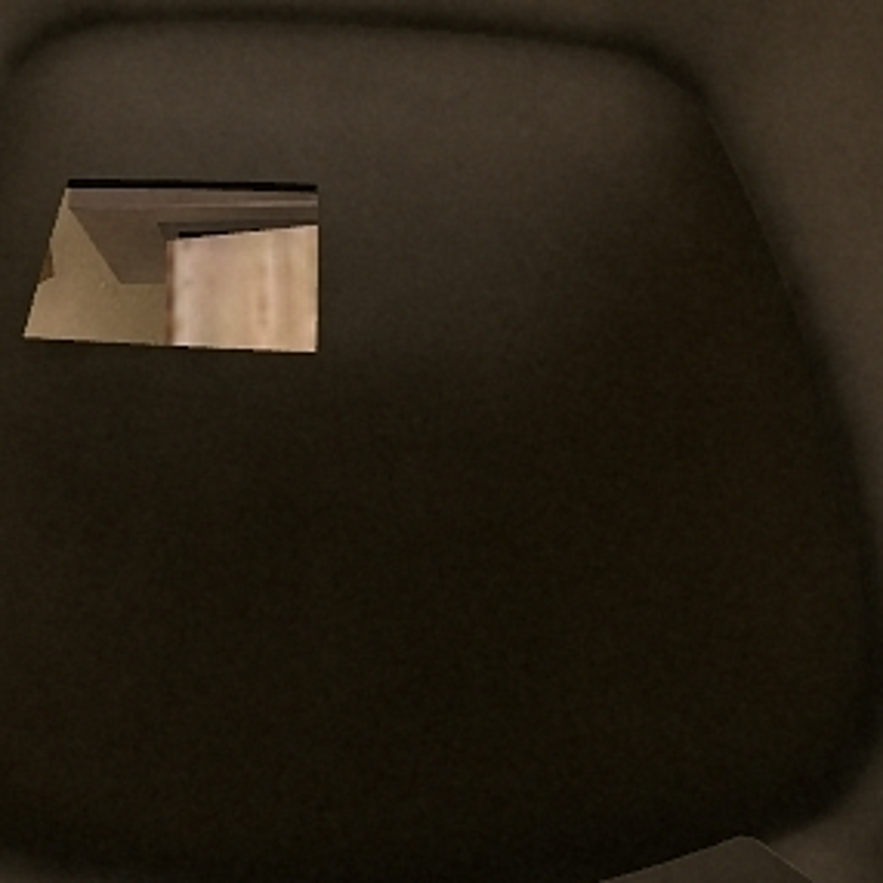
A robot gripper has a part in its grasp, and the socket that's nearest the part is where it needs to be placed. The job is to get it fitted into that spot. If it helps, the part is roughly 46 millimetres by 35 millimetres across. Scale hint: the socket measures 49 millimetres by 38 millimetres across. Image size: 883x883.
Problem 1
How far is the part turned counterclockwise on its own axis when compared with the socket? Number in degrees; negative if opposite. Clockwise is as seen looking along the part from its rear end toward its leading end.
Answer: 11.7
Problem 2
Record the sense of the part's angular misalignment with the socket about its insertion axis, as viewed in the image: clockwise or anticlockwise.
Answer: anticlockwise
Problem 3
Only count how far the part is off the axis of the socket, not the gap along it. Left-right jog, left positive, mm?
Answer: 3.4 mm
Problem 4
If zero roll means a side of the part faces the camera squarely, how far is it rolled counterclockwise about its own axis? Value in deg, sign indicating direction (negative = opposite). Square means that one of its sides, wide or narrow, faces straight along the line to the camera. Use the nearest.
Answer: 9.0
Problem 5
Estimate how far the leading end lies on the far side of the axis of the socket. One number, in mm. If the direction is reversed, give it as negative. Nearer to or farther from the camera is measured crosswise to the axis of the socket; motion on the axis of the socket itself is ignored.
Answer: -3.0
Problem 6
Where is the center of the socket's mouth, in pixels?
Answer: (271, 249)
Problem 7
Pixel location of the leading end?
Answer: (285, 256)
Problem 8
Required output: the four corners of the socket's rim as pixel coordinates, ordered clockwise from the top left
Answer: (156, 222), (386, 219), (362, 272), (177, 275)
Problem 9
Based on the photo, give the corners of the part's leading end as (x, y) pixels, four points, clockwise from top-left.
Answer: (166, 240), (381, 219), (386, 270), (210, 285)
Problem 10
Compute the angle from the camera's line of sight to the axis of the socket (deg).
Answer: 70.6°
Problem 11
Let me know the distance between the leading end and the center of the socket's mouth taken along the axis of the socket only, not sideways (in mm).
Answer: 2.7 mm
